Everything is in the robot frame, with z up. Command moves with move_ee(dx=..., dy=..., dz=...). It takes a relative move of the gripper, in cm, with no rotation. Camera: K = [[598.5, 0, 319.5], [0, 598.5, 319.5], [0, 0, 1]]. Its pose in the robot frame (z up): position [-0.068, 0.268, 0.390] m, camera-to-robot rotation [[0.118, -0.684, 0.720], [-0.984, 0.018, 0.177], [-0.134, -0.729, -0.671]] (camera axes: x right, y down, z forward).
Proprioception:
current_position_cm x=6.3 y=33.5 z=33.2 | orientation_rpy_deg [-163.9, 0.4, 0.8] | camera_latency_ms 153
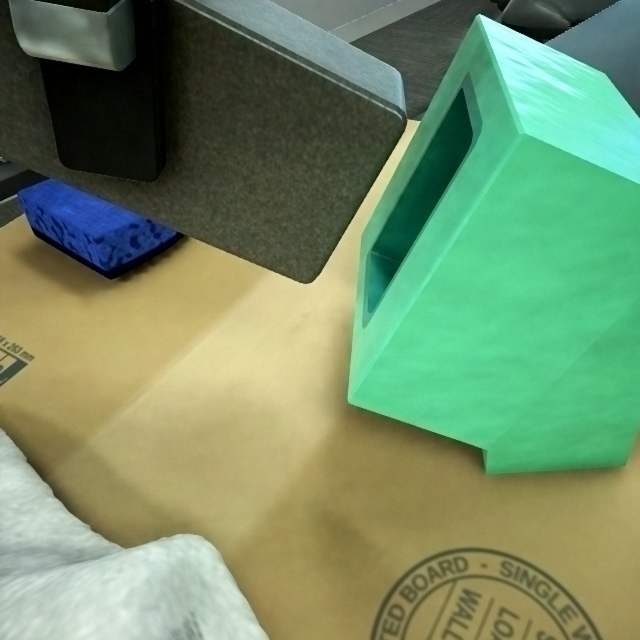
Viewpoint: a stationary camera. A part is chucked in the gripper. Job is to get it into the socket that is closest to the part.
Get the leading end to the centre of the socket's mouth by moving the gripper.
move_ee(dx=0.0, dy=-1.3, dz=-0.7)
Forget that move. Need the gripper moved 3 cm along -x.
move_ee(dx=-3.0, dy=0.0, dz=0.0)
